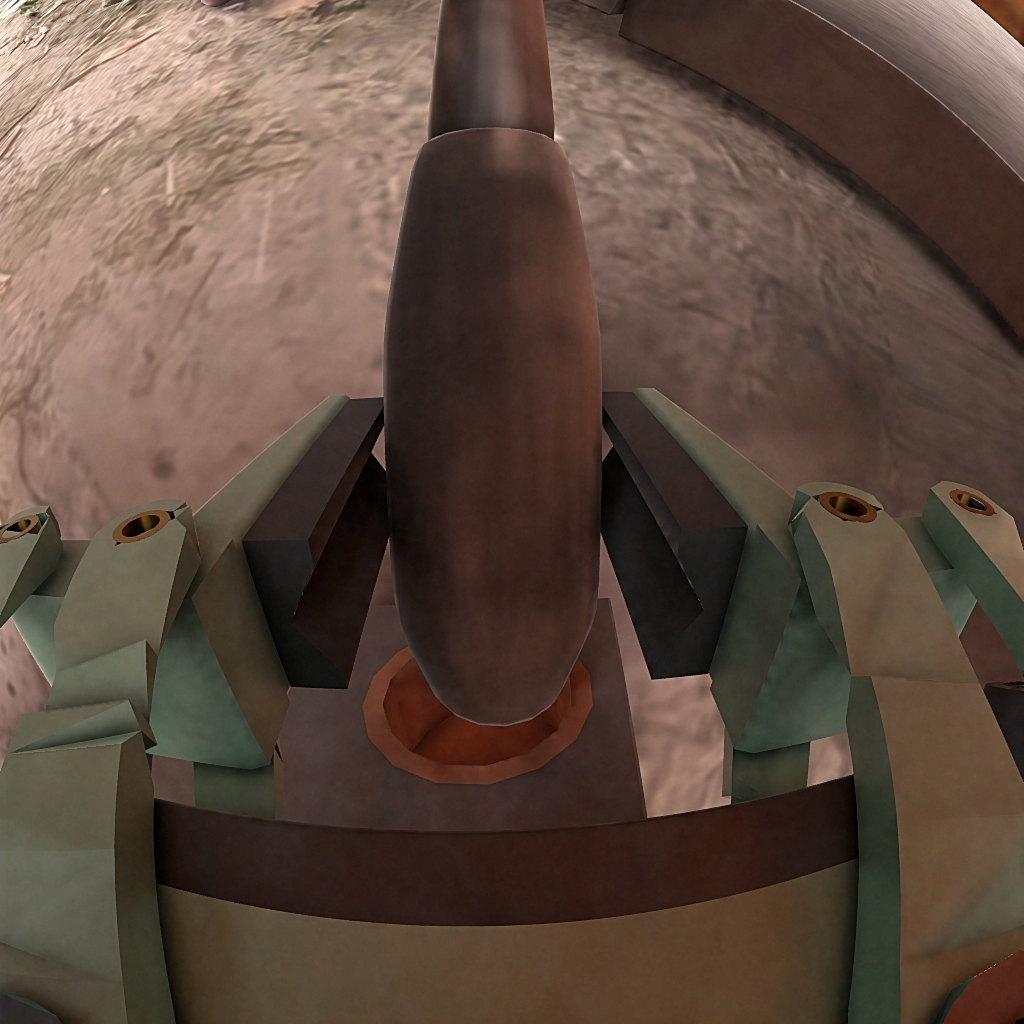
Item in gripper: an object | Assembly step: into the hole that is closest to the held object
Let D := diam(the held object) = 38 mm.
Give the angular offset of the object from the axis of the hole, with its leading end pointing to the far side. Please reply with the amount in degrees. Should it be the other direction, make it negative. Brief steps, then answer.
If it were straight, the object would be seen about 47° from end-on
It's seen about 46° from end-on
Its rear end leans 47 - 46 = 1° to the near side, so its leading end points to the far side
Final answer: 1
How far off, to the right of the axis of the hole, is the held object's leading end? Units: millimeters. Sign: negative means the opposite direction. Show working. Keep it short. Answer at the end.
Leading end at x=497, y=683, hole at x=476, y=692
Gap along the axis ≈ 2.7 mm
Pushed straight in, it lands at x=498, y=692
Its miss has a component of 22.6 px right
Scale that way ≈ 4.53 px/mm
Offset = 22.6 / 4.53 = 5.0 mm
Final answer: 5.0
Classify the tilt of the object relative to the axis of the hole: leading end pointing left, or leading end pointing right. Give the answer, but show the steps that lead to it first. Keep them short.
Leading end at x=497, y=683
50 mm back along its center line: x=493, y=464
If it were straight, that would be at x=470, y=464
The difference has a component of 22.4 px right
At about 5.87 px/mm, that's 22.4 / 5.87 = 3.8 mm
Its rear end leans asin(3.8 / 50) = 4° that way, so its leading end points left
Final answer: Left
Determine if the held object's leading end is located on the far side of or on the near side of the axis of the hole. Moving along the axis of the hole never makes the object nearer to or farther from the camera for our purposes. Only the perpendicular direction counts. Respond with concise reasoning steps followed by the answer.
Leading end at x=497, y=683, hole at x=476, y=692
Gap along the axis ≈ 2.7 mm
Pushed straight in, it lands at x=498, y=692
Its miss has a component of 2.9 px to the near side
Scale that way ≈ 3.07 px/mm
Offset = 2.9 / 3.07 = 0.9 mm
Final answer: Near side
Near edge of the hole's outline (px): x=485, y=765
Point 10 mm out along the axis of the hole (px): x=470, y=658
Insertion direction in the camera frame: [0.08, 0.91, 0.42]
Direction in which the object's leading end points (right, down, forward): [0.00, 0.90, 0.43]
